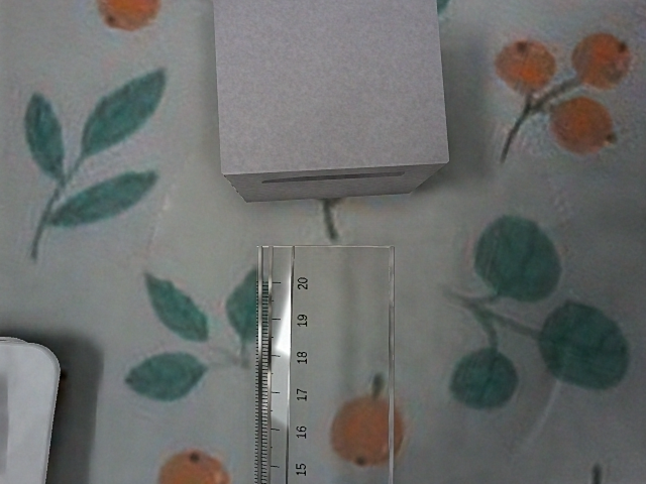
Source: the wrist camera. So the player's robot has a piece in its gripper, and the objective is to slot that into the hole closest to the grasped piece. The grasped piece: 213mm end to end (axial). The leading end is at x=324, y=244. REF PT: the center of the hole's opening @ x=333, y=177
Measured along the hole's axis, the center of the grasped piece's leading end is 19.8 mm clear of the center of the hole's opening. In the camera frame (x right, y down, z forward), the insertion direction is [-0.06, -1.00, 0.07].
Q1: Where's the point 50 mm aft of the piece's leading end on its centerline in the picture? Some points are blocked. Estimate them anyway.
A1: x=323, y=431
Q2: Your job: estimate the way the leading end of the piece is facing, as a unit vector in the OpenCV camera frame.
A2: [0.00, -1.00, 0.02]
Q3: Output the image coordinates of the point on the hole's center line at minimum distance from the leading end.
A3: x=337, y=245
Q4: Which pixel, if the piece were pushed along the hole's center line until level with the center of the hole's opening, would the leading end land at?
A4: x=319, y=172
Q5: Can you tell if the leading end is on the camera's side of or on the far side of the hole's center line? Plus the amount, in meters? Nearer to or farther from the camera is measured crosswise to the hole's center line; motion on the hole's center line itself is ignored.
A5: Camera's side, 0.0081 m
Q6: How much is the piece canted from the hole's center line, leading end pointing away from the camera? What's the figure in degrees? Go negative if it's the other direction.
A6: -3
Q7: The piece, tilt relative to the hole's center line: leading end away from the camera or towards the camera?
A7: Towards
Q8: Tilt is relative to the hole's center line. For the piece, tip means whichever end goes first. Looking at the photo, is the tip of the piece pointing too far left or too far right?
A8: It's pointing too far right.
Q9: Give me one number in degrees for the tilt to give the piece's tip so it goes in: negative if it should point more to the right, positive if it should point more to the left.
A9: +4°
